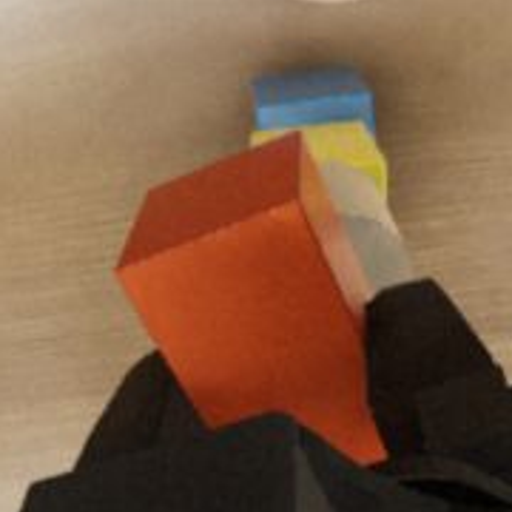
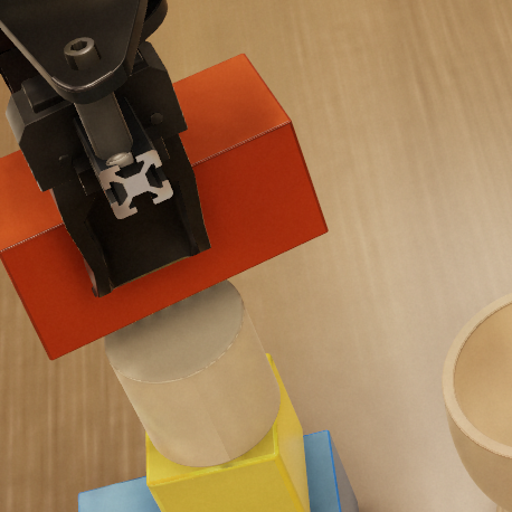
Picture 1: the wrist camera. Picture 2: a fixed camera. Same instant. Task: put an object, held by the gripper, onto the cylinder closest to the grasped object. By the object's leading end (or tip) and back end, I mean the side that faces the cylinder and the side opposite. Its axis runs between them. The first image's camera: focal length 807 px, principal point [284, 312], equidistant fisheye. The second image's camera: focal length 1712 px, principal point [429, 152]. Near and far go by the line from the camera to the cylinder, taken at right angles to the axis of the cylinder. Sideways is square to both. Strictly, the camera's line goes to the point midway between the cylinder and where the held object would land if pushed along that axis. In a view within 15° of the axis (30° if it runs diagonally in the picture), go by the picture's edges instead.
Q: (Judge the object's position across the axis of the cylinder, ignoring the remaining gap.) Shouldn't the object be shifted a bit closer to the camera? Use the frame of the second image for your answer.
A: Yes

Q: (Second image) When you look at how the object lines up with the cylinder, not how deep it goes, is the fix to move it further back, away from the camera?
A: No

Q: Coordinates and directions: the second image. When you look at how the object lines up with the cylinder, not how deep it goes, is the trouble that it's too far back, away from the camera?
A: Yes

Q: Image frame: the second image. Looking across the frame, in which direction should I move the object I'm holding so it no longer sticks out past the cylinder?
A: To the left.

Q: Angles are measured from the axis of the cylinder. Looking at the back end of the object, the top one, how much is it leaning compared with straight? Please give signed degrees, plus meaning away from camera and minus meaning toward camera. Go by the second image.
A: +5°

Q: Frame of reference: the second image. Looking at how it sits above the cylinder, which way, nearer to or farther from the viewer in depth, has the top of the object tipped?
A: Away from the viewer

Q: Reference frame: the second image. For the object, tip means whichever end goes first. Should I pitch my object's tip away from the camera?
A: Yes.
